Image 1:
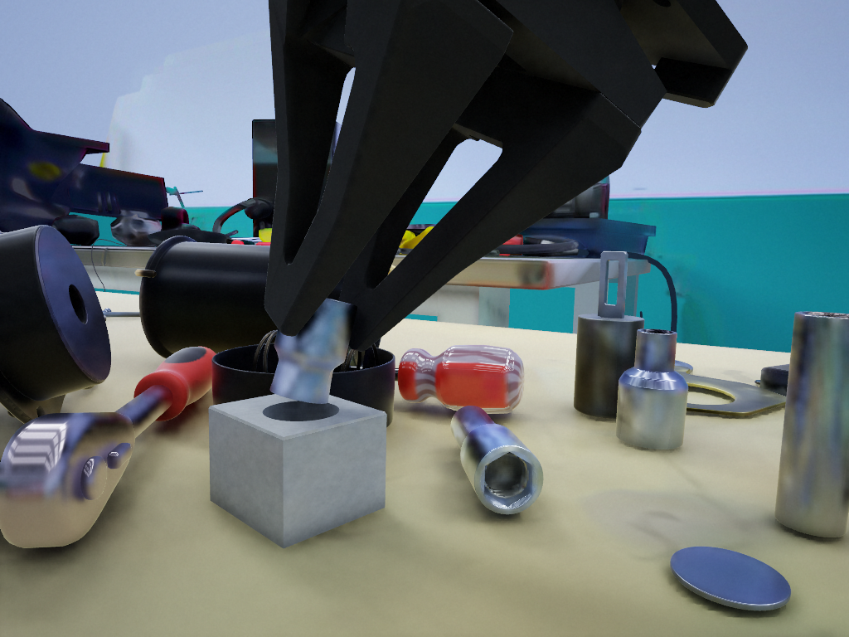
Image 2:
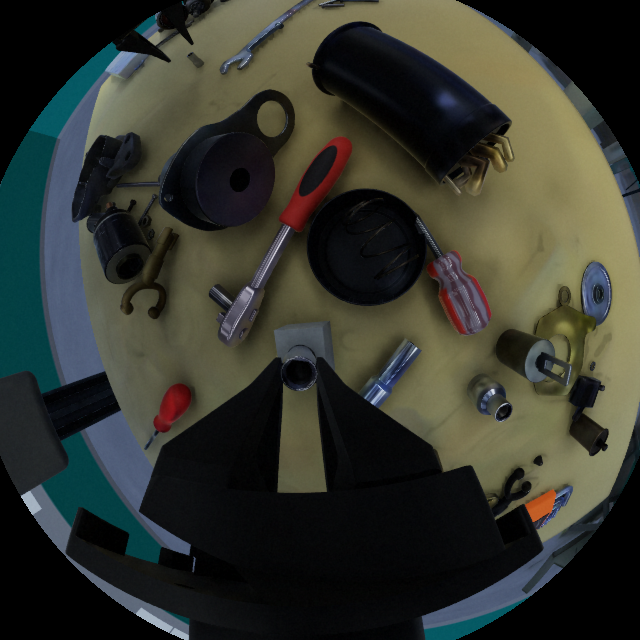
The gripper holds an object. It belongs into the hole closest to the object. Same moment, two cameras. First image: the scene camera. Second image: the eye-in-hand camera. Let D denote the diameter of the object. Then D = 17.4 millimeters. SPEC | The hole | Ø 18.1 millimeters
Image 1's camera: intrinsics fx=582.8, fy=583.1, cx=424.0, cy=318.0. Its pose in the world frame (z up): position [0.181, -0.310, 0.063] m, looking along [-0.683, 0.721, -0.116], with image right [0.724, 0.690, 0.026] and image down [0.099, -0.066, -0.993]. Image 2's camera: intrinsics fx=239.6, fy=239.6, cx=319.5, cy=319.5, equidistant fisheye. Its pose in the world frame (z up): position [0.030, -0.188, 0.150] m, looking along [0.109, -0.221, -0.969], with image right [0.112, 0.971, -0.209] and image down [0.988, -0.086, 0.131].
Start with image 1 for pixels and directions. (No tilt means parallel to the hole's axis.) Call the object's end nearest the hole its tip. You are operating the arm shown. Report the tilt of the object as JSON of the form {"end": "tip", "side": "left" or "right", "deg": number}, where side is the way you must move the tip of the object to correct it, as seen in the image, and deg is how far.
{"end": "tip", "side": "right", "deg": 14}
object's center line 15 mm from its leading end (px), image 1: (313, 336)
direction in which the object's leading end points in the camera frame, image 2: [-0.05, -0.15, 0.99]
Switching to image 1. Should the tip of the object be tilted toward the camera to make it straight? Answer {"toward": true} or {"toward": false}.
{"toward": false}
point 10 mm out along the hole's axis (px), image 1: (301, 369)
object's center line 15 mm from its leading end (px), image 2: (299, 367)
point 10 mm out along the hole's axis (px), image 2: (295, 365)
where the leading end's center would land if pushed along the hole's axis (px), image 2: (301, 356)
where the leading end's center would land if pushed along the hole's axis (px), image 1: (299, 408)
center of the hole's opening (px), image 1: (301, 410)
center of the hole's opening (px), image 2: (301, 360)
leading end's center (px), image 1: (299, 396)
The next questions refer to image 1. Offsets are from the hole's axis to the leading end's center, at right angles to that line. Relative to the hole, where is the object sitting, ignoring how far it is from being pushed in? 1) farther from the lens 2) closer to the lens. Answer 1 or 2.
1
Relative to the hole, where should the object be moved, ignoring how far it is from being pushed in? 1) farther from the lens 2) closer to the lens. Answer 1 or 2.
2
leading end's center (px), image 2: (300, 357)
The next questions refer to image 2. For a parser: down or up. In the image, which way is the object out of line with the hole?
up
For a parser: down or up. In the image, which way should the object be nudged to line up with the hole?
down
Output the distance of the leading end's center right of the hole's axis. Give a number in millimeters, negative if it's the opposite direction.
0
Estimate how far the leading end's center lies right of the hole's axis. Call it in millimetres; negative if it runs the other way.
0
